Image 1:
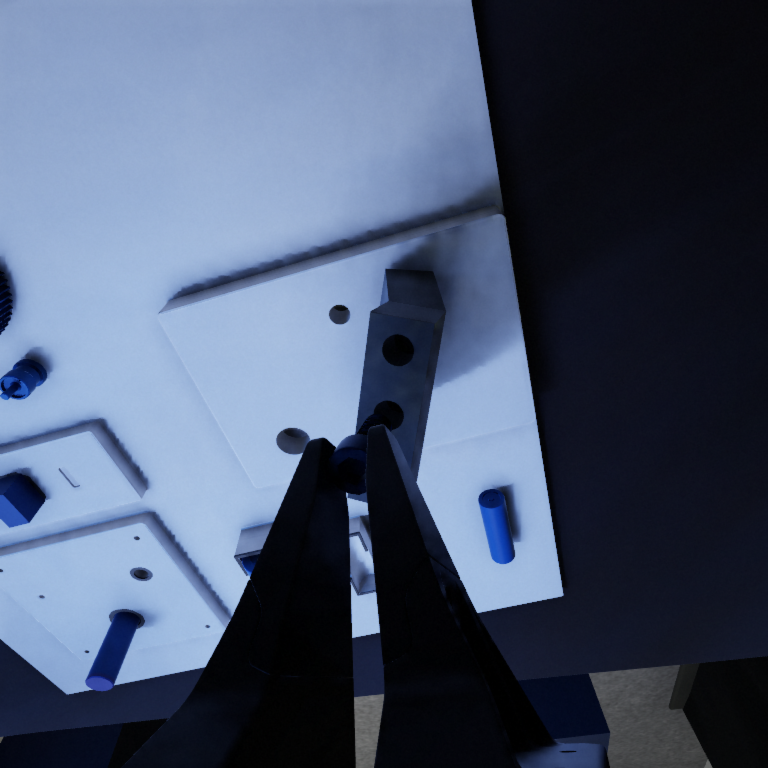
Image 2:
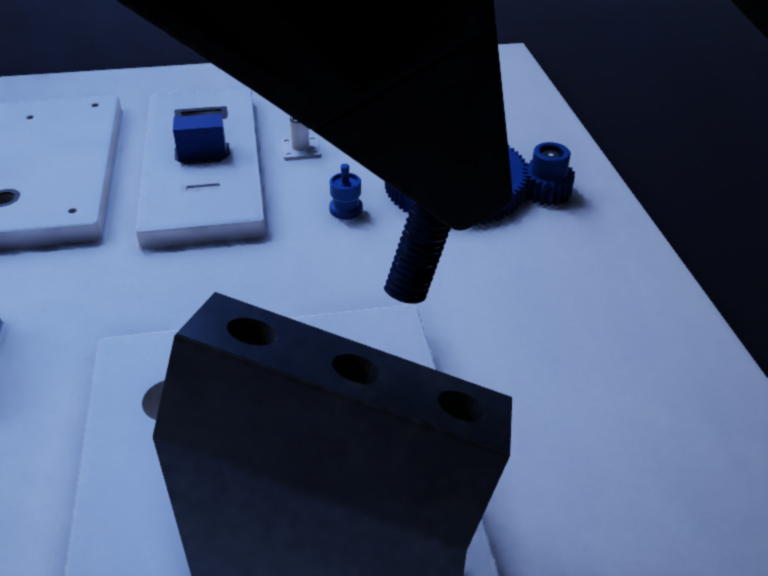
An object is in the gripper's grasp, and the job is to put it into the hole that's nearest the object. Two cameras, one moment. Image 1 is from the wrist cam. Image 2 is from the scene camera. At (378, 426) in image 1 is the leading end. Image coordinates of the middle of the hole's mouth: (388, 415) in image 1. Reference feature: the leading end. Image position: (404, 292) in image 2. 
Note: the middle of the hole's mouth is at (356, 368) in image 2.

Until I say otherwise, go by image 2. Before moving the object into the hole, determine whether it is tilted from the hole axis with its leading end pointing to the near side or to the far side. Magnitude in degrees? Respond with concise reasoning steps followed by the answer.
If it were straight, the object would be seen about 66° from end-on
It's seen about 63° from end-on
Its rear end leans 66 - 63 = 3° to the near side, so its leading end points to the far side
=> far side, 3°
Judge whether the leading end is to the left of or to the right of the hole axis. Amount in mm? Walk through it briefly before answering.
Leading end at (404, 292), hole at (356, 368)
Gap along the axis ≈ 19.4 mm
Pushed straight in, it lands at (375, 378)
Its miss has a component of 20.7 px right
Scale that way ≈ 5.09 px/mm
Offset = 20.7 / 5.09 = 4.1 mm
=> right, 4.1 mm
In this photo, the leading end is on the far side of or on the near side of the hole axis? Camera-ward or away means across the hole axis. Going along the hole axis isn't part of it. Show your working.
Image 2: leading end at (404, 292), hole at (356, 368)
Image 1: leading end at (378, 426), hole at (388, 415)
Let g be the gap along the axis, d the offset away from image 2's camera, and s the offset to the right in image 2
s ≈ 4.1 mm
In image 2 it looks 16.1 mm out along the axis: 0.86 g + 0.51 d - 0.01 s = 16.1
In image 1 it looks -0.6 mm across the axis (right is positive): -0.9 d - 0.43 s = -0.6
Solving: g = 19.5 mm, d = -1.3 mm
=> near side
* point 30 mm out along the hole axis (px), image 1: (362, 453)
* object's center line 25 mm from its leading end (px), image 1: (356, 465)
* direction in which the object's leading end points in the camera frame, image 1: [0.20, -0.30, 0.93]
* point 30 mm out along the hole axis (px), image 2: (402, 232)
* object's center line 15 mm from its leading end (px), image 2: (429, 221)
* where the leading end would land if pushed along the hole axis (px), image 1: (393, 404)
